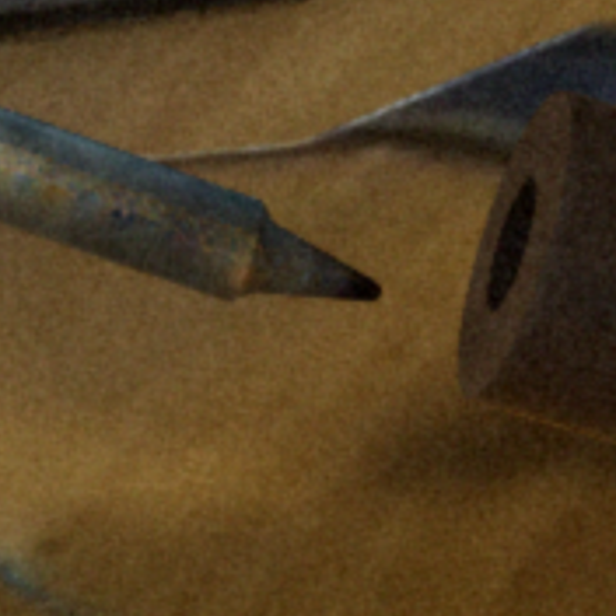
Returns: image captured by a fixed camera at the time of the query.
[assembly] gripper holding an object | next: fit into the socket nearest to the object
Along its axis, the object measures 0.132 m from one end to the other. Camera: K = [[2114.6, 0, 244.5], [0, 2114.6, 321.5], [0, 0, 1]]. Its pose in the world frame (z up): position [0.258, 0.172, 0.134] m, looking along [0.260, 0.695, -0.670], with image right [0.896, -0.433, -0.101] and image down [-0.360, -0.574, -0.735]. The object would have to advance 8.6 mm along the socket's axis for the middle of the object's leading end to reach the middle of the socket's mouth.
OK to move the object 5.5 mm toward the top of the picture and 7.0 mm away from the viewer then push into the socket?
Yes. It's already straight, so go ahead.
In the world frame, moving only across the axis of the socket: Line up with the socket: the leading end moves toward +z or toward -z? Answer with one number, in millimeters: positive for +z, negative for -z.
-0.3
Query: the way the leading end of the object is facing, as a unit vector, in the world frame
[0.78, -0.50, -0.37]
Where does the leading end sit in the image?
(381, 294)
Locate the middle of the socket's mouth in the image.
(511, 244)
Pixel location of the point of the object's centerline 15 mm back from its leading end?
(154, 227)
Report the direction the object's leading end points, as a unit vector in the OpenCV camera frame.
[0.95, 0.28, 0.11]
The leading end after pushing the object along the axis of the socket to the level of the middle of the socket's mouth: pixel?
(509, 331)
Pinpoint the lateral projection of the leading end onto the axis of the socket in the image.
(390, 208)
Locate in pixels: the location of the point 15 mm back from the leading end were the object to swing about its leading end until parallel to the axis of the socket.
(154, 227)
